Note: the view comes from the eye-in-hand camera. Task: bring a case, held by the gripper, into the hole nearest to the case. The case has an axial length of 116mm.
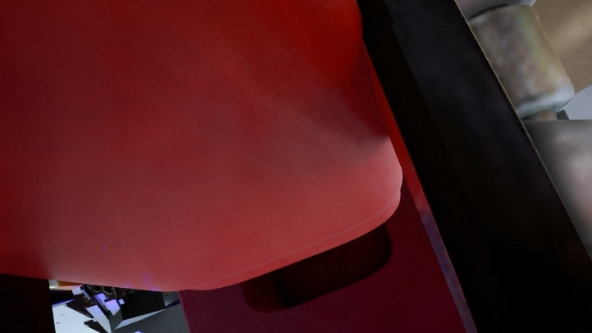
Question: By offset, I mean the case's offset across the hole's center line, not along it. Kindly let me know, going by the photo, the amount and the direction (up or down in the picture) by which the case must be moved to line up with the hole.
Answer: Down, 4.9 mm
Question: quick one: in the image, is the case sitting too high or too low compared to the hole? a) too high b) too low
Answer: a
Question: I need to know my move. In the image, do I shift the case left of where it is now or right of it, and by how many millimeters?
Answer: Left of it, 13.6 mm
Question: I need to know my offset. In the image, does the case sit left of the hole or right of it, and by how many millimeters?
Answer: Right of it, 13.6 mm
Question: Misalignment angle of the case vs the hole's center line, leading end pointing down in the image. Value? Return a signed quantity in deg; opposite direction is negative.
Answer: 2
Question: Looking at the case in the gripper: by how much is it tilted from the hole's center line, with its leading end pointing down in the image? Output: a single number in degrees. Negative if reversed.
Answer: 2
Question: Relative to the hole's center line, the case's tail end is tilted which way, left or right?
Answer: right
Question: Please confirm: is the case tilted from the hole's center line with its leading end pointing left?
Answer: yes
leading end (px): (276, 207)
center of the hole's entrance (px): (311, 255)
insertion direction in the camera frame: [0.28, 0.19, 0.94]
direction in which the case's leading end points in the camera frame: [0.16, 0.23, 0.96]
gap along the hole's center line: 65.0 mm
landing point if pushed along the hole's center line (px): (361, 235)
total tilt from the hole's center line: 8°
